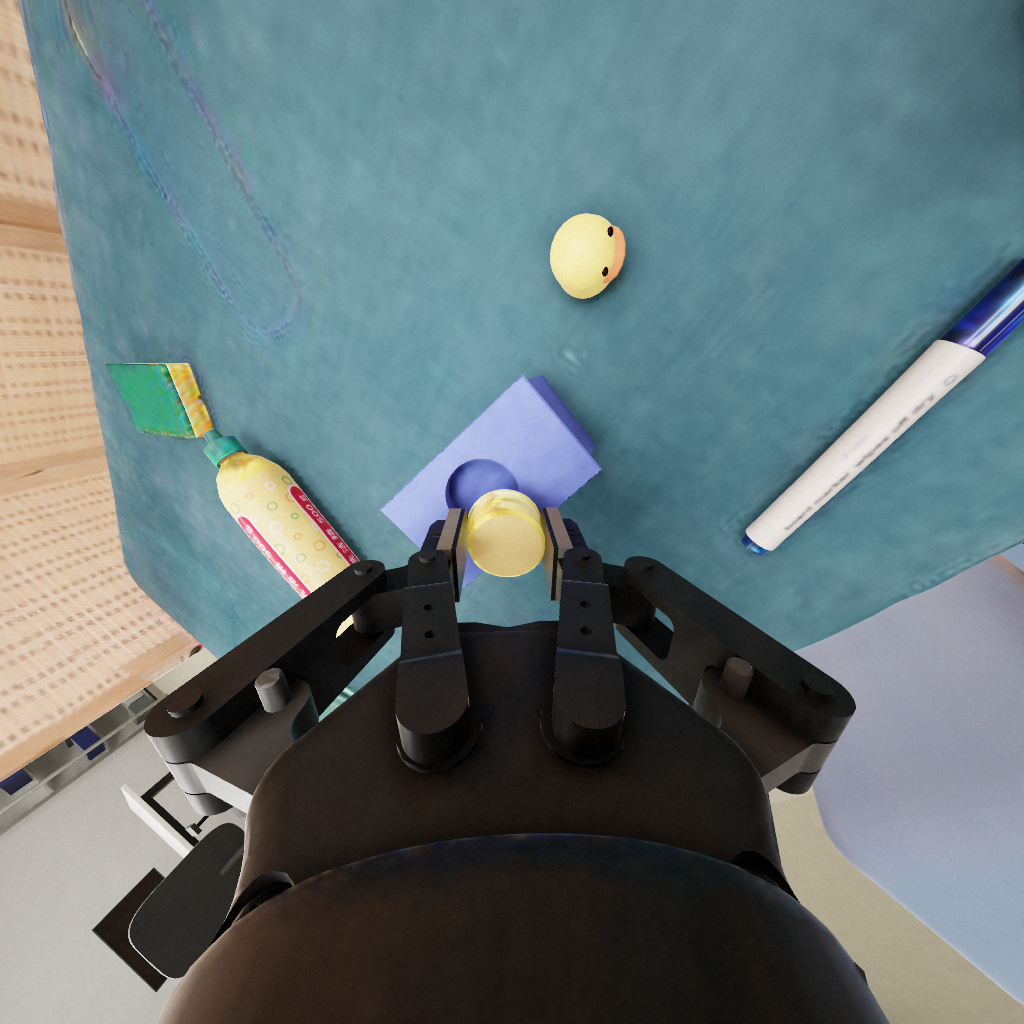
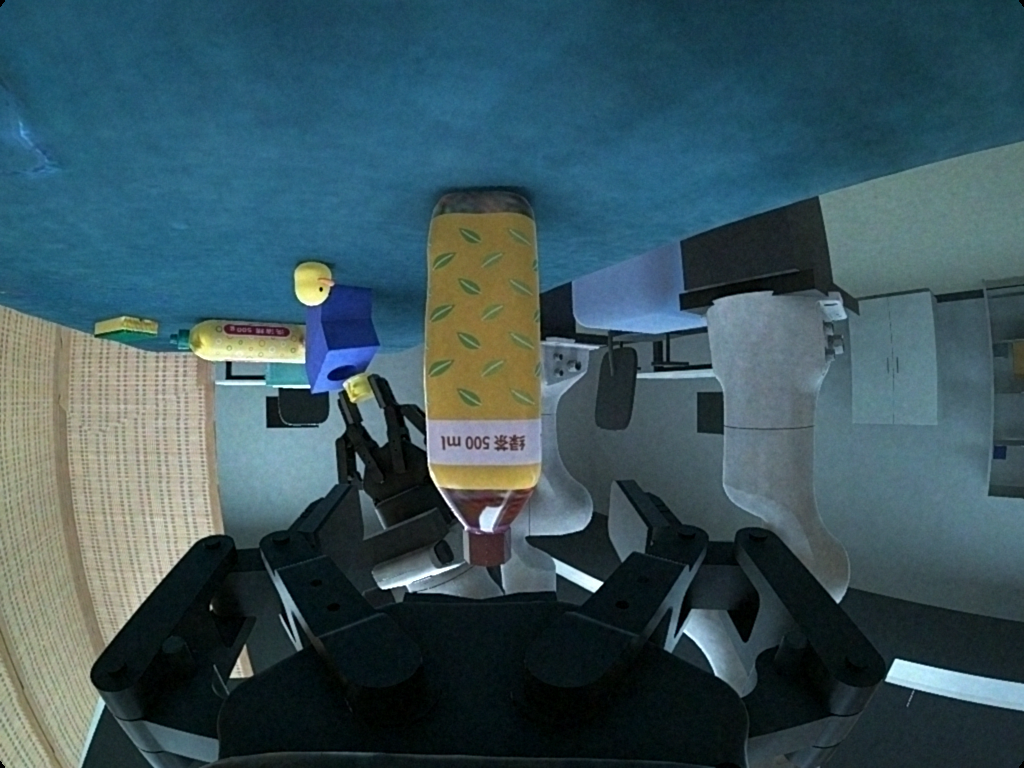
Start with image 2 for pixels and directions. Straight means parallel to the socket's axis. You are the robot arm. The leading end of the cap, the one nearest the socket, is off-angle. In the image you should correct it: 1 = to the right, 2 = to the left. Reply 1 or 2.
1
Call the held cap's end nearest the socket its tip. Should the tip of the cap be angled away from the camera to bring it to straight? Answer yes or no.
yes
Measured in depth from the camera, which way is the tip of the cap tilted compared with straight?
Toward the camera
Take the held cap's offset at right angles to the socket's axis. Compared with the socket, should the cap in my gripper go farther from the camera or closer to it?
It should go closer to the camera.
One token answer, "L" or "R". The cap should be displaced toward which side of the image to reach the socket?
L
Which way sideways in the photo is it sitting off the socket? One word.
right
